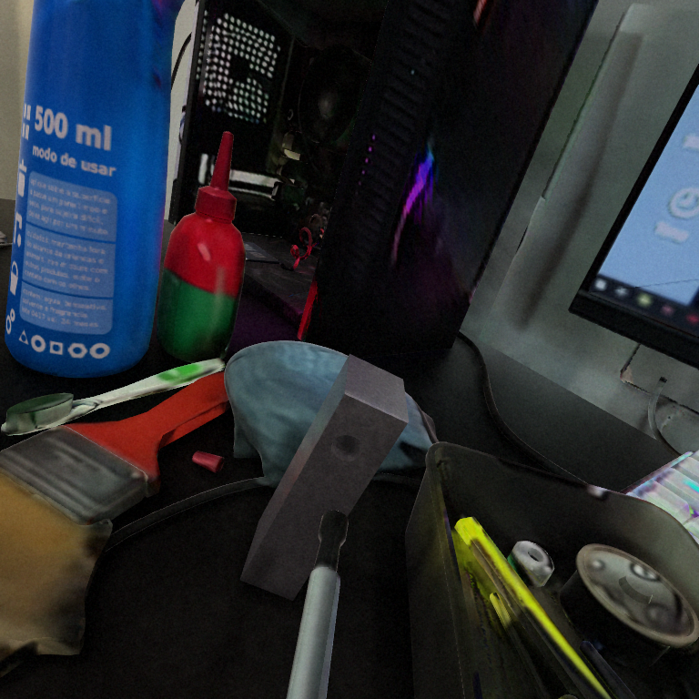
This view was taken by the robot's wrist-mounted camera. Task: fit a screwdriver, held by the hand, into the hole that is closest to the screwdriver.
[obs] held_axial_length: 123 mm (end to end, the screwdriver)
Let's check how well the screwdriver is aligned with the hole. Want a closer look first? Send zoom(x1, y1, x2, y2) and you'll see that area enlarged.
zoom(200, 380, 510, 690)
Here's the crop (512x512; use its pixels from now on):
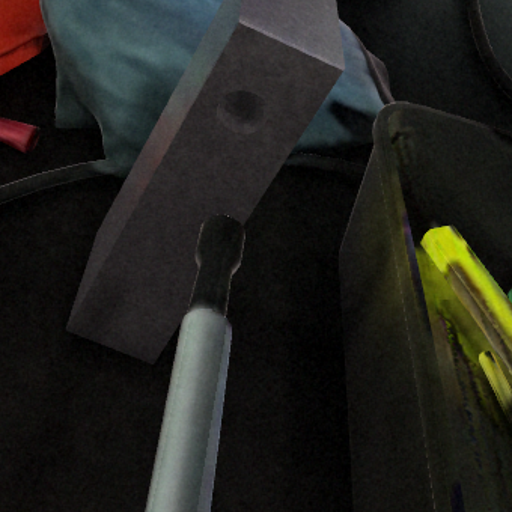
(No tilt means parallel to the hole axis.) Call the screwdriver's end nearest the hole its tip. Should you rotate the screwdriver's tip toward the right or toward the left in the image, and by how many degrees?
Toward the left, 2°
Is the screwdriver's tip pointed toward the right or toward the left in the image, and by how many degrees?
Toward the right, 2°
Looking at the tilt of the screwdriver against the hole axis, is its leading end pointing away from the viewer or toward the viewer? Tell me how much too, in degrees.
toward, 5°
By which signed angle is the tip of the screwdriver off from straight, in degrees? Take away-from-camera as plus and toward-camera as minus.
-5°
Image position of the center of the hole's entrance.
(242, 112)
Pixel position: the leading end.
(223, 228)
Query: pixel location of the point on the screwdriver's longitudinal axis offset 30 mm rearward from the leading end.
(184, 473)
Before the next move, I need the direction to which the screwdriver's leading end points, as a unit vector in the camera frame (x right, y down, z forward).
[0.10, -0.45, 0.89]
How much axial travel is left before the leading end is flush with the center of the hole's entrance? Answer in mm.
26.4 mm
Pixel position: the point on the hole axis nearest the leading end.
(231, 228)
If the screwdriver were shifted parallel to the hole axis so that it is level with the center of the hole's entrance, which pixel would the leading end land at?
(236, 111)
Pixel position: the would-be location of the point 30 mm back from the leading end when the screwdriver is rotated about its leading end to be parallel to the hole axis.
(198, 458)
